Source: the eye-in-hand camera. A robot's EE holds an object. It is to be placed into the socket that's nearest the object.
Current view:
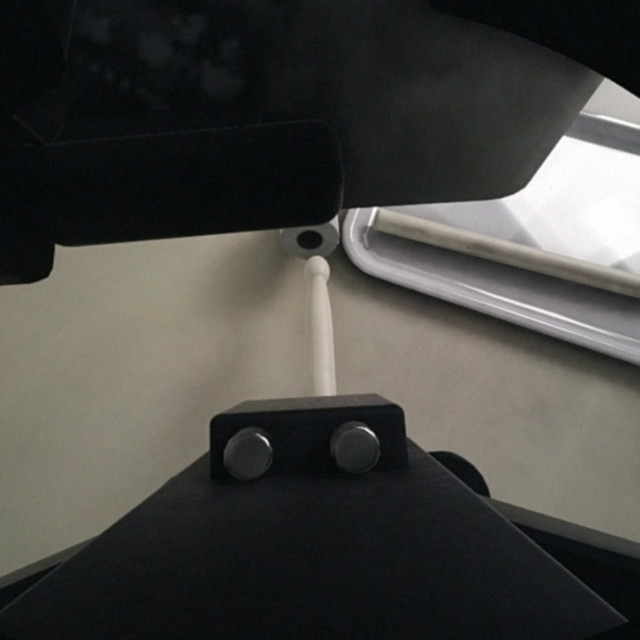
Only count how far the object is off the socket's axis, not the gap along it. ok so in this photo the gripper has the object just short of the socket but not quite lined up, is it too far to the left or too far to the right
too far to the right
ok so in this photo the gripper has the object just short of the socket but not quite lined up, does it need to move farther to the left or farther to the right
farther to the left
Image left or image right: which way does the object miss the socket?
Image right
